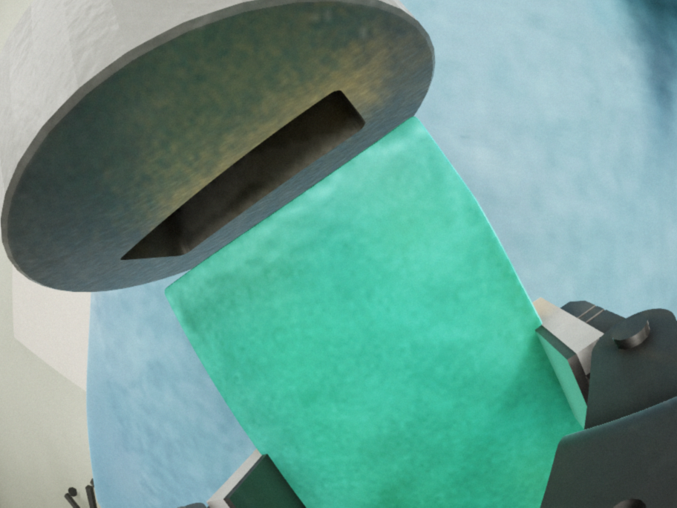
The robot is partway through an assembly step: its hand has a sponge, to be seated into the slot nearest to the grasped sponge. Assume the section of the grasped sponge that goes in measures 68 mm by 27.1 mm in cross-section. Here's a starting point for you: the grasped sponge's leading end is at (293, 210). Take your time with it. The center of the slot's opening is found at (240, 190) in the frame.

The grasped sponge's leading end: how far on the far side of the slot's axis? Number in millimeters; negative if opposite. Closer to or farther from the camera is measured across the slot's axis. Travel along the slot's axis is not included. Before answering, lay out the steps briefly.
Leading end at (293, 210), slot at (240, 190)
Gap along the axis ≈ 12.4 mm
Pushed straight in, it lands at (269, 166)
Its miss has a component of 7.9 px toward the camera
Scale that way ≈ 1.5 px/mm
Offset = 7.9 / 1.5 = 5.3 mm
Final answer: -5.3

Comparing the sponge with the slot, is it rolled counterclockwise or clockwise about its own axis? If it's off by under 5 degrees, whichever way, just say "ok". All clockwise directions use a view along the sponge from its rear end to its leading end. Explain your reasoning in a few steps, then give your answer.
Across its leading end, its midline runs from (192, 280) to (419, 127)
Matched to the slot, that would run from (193, 279) to (419, 126)
So it's rolled about 1° clockwise
Final answer: ok

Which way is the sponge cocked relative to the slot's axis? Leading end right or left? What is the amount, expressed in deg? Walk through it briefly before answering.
Leading end at (293, 210)
50 mm back along its center line: (405, 397)
If it were straight, that would be at (403, 399)
The difference has a component of 3.0 px right
At about 4.43 px/mm, that's 3.0 / 4.43 = 0.7 mm
Its rear end leans asin(0.7 / 50) = 1° that way, so its leading end points left
Final answer: 1 degree left

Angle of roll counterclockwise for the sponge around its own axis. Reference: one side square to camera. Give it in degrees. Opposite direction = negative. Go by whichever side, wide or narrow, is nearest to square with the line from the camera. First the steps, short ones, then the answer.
Across its leading end, its midline runs from (192, 280) to (419, 127)
Square to the camera, that would run from (172, 281) to (416, 140)
So it's rolled about 16° counterclockwise
Final answer: 16

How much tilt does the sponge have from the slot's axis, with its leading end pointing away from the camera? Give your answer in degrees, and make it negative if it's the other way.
-1
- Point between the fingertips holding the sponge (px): (419, 410)
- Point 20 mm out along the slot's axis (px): (277, 260)
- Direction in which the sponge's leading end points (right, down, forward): [-0.51, -0.85, 0.16]
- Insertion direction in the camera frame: [-0.50, -0.85, 0.17]
